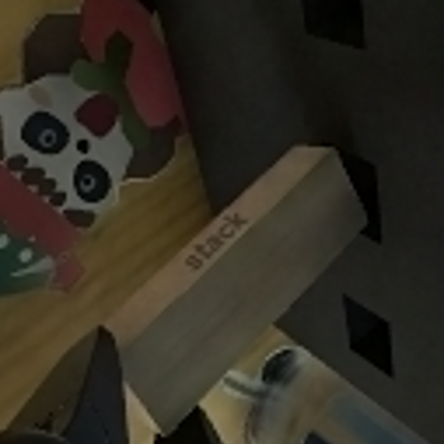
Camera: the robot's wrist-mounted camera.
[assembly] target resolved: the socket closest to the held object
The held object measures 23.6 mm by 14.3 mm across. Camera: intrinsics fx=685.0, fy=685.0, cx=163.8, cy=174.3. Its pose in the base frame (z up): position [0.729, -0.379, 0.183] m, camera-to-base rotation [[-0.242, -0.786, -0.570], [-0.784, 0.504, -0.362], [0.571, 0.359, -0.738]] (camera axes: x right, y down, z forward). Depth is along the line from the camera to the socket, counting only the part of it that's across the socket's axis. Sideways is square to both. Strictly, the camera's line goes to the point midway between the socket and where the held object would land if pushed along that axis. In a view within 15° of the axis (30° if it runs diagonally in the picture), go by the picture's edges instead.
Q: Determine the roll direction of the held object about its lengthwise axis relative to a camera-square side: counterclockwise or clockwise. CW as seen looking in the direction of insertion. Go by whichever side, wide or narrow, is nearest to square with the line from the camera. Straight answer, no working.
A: clockwise

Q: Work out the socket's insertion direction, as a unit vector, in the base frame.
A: [0.00, -1.00, 0.00]

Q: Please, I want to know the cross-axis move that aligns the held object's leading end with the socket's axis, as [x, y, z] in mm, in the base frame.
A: [-8.3, 0.0, -0.4]

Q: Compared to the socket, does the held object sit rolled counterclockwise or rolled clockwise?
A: counterclockwise

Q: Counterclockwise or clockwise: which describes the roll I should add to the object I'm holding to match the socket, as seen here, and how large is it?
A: Clockwise, 17°.

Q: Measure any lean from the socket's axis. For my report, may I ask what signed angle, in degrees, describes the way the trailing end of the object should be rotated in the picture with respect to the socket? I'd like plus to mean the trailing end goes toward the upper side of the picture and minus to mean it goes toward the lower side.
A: +7°

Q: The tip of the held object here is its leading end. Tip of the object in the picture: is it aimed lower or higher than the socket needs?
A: higher

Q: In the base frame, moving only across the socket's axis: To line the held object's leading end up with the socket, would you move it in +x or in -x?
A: -x

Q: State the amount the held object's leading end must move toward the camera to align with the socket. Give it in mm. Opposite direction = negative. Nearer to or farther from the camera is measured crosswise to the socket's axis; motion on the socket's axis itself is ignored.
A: -6.4

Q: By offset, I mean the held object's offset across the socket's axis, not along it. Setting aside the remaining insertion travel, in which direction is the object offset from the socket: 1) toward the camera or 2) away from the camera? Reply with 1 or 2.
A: 1

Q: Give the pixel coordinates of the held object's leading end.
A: [332, 182]

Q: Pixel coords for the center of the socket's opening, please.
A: [352, 193]

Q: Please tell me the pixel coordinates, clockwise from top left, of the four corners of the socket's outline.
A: [321, 140], [375, 164], [382, 245], [331, 218]

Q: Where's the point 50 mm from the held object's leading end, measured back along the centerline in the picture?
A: [200, 313]

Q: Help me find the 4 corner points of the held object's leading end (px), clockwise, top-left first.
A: [294, 144], [335, 146], [370, 222], [329, 215]

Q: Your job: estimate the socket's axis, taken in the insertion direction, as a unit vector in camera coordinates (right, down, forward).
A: [0.78, -0.50, 0.36]

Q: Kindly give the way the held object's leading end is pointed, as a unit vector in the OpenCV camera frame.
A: [0.70, -0.59, 0.40]

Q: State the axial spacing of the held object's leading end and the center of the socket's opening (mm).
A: 6.9 mm

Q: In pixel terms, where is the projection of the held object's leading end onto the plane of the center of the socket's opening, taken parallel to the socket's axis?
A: [350, 169]

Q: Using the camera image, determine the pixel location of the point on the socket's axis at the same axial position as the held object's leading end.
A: [334, 206]

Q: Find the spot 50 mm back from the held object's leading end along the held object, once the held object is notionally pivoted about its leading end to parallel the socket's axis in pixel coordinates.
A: [182, 292]

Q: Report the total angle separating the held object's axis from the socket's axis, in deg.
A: 7°
